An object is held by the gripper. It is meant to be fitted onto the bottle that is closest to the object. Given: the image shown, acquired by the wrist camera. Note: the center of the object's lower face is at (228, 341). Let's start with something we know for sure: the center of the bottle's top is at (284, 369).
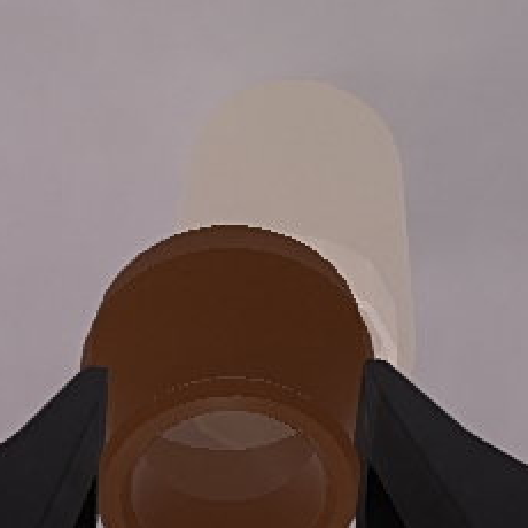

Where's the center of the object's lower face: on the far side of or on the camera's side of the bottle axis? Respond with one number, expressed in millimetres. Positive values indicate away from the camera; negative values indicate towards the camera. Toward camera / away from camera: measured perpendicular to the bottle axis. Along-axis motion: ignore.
-11.5

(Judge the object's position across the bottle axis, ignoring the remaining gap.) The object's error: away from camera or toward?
Toward the camera.

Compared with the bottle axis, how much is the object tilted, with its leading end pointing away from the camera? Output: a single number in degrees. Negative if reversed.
-0.5

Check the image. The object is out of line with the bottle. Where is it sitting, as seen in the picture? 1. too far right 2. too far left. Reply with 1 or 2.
2

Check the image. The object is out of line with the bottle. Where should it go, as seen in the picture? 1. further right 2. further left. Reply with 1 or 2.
1

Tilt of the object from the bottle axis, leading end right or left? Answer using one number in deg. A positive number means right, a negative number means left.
-3.8

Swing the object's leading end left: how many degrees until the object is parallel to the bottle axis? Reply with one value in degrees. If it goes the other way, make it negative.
-3.8

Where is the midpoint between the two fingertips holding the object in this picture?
(233, 403)

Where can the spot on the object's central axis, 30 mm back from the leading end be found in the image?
(229, 478)

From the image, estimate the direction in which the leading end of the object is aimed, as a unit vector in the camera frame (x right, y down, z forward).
[-0.08, -0.41, 0.91]

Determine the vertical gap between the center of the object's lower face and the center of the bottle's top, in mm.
10.5 mm

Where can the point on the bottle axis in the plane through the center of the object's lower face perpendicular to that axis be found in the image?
(282, 411)

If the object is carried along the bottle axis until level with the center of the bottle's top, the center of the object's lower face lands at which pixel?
(233, 301)

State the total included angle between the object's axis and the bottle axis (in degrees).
3.8°
